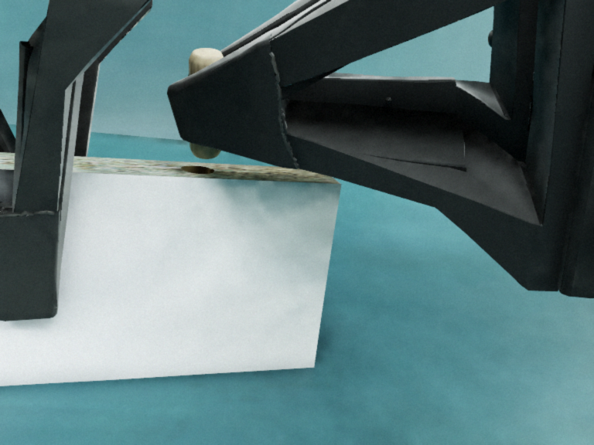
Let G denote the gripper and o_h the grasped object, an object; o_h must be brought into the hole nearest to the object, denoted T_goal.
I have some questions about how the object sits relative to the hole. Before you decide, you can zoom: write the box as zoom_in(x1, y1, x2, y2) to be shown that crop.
zoom_in(80, 30, 280, 230)
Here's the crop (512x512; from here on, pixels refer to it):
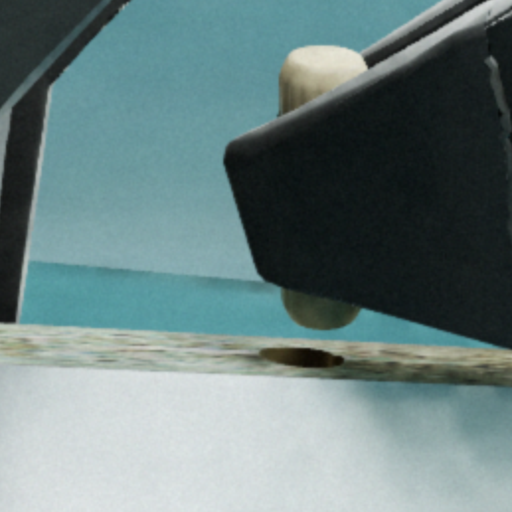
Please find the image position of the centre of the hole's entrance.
(301, 357)
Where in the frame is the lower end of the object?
(323, 316)
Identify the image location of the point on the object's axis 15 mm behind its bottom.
(324, 165)
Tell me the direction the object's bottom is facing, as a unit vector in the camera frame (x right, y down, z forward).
[-0.11, 0.82, 0.56]
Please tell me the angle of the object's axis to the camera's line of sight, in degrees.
62.3 deg
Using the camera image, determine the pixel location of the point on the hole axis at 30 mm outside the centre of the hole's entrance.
(319, 28)
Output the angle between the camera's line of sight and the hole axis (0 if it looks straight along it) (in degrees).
76.2 deg
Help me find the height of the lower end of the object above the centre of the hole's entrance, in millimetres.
4.3 mm
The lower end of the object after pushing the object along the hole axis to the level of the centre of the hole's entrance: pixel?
(320, 360)
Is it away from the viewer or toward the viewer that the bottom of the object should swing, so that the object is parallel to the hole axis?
toward
